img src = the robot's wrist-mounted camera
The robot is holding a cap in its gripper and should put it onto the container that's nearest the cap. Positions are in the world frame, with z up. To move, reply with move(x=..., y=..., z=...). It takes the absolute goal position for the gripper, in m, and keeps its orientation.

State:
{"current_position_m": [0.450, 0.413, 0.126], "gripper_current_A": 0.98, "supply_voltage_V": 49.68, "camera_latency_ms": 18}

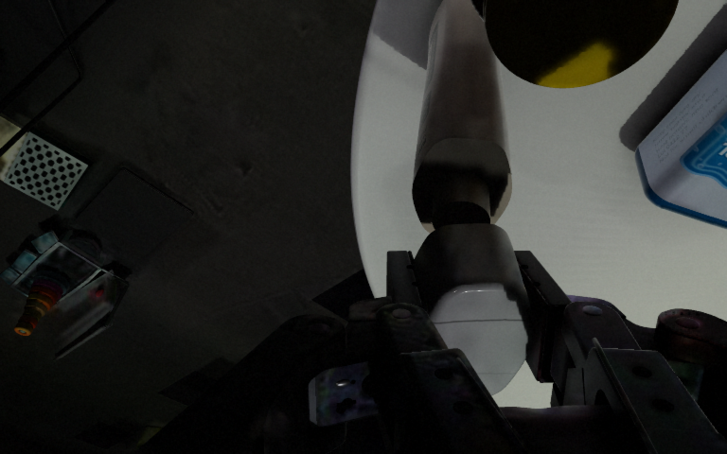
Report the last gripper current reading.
0.98 A
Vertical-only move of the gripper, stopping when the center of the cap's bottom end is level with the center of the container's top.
move(x=0.450, y=0.413, z=0.104)
